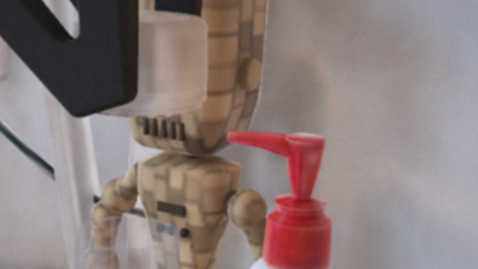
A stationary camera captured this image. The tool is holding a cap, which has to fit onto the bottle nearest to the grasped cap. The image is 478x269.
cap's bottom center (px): (138, 105)
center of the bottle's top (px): (128, 232)
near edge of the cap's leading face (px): (138, 118)
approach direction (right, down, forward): [-0.06, 0.97, 0.25]
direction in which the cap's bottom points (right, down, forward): [-0.04, 0.97, 0.23]
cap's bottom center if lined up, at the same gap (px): (131, 106)
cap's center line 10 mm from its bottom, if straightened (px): (139, 59)
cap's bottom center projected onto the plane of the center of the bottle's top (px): (134, 231)
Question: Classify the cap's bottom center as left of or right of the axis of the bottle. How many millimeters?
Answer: 1.4 mm right
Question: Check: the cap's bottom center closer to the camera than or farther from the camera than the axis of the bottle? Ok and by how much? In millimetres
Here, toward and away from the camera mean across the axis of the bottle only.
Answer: 0.8 mm farther
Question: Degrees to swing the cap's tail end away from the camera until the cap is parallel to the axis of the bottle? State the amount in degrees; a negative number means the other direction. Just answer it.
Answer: -0.8
